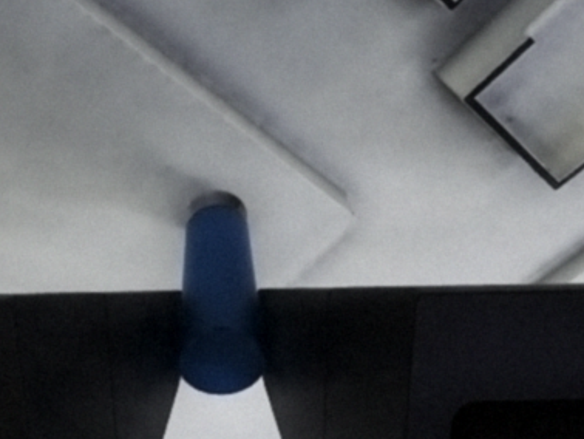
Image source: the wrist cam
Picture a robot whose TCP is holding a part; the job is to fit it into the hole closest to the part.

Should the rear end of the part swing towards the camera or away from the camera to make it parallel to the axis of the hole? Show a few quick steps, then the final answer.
If it were straight, the part would be seen about 34° from end-on
It's seen about 29° from end-on
Its rear end leans 34 - 29 = 5° towards the camera, so its leading end points away from the camera
Final answer: away
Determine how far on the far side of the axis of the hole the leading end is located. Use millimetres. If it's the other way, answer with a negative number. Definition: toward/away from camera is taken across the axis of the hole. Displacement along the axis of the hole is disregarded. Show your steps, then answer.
Leading end at (217, 232), hole at (215, 218)
Gap along the axis ≈ 10.5 mm
Pushed straight in, it lands at (216, 210)
Its miss has a component of 7.3 px towards the camera
Scale that way ≈ 3.14 px/mm
Offset = 7.3 / 3.14 = 2.3 mm
Final answer: -2.3
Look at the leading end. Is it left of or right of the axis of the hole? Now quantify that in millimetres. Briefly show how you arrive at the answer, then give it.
Leading end at (217, 232), hole at (215, 218)
Gap along the axis ≈ 10.5 mm
Pushed straight in, it lands at (216, 210)
Its miss has a component of 0.5 px right
Scale that way ≈ 3.7 px/mm
Offset = 0.5 / 3.7 = 0.1 mm
Final answer: 0.1 mm right
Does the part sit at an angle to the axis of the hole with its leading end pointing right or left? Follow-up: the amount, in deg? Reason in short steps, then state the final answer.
Leading end at (217, 232)
30 mm back along its center line: (219, 302)
If it were straight, that would be at (221, 312)
The difference has a component of 1.1 px left
At about 4.82 px/mm, that's 1.1 / 4.82 = 0.2 mm
Its rear end leans asin(0.2 / 30) = 0° that way
Final answer: 0°
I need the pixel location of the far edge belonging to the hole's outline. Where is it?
(217, 243)
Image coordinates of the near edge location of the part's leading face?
(215, 204)
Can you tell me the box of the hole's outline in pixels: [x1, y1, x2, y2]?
[185, 191, 246, 243]
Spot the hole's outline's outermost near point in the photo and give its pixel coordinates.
(214, 190)
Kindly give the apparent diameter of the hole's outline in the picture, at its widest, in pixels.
62
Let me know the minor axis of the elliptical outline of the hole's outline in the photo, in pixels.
52
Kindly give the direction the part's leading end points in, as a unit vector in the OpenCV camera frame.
[-0.01, -0.50, 0.87]
